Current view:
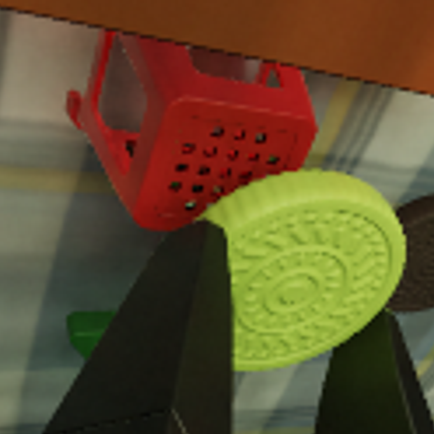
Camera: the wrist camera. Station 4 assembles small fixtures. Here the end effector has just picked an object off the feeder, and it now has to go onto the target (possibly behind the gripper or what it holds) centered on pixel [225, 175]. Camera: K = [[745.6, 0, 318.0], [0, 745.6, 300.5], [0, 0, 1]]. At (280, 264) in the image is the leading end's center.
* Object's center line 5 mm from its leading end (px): (289, 284)
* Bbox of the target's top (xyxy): [126, 91, 326, 240]
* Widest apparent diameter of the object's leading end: 245 px
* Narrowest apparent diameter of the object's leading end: 159 px
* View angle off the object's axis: 50 deg
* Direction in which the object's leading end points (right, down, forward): [-0.35, -0.73, 0.59]
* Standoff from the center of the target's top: 11.8 mm
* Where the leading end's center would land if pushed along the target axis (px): (261, 222)

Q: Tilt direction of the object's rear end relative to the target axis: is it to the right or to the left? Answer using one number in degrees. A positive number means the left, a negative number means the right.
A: -1

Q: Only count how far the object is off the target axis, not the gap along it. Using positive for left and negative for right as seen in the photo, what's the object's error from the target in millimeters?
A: -2.6 mm

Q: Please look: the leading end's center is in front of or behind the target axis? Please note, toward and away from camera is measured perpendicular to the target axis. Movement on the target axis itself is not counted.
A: Behind

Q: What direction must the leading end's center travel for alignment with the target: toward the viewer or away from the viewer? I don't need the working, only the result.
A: Toward
